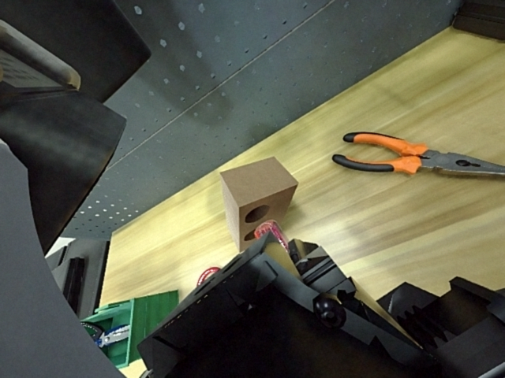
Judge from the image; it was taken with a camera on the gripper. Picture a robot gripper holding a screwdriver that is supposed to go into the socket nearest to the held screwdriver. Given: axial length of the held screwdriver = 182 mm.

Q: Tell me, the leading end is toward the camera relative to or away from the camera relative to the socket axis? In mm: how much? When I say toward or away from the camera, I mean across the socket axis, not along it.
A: Can't tell exactly from this view: somewhere between 9.0 mm toward and 1.0 mm away. I'd look again from closer, or from another side.
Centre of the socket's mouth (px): [257, 214]
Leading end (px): [264, 226]
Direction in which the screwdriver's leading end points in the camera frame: [-0.47, -0.69, 0.56]
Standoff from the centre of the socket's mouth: 13.8 mm
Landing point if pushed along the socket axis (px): [256, 213]
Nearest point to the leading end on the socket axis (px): [265, 226]
